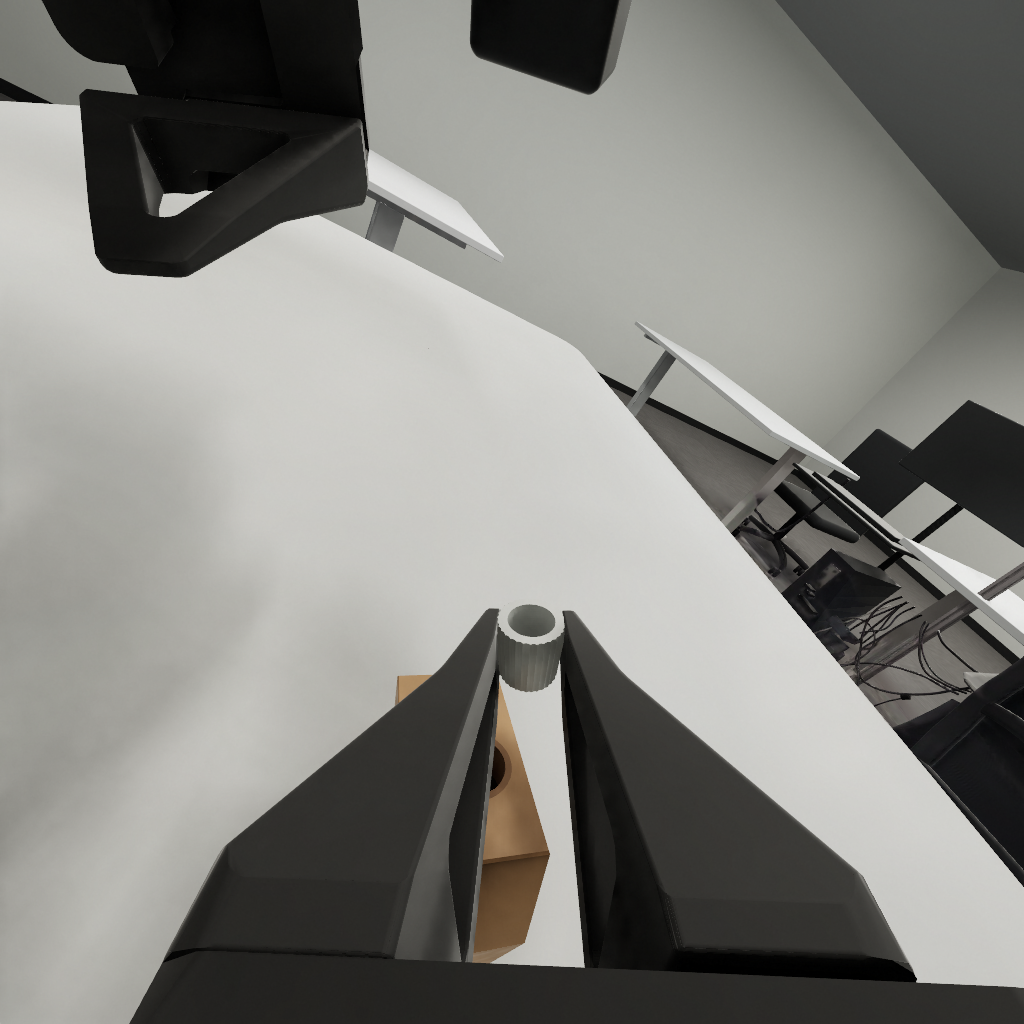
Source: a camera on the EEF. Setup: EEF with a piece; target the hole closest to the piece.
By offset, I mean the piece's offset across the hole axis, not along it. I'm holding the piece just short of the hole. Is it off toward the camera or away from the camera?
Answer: It's off away from the camera.

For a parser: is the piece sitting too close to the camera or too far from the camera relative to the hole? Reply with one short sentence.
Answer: It is too far from the camera.

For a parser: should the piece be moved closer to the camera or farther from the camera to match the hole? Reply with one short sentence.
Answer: It should be moved closer to the camera.

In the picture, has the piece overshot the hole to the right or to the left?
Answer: It has overshot to the right.

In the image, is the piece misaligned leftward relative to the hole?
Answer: No

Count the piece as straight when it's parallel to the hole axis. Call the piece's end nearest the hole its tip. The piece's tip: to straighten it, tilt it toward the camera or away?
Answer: Toward, by 8°.

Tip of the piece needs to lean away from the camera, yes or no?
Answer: No

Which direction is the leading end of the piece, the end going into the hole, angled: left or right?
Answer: right

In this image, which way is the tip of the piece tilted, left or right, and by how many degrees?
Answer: Right, 6 degrees

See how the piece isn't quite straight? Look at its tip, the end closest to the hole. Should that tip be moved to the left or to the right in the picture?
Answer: Left
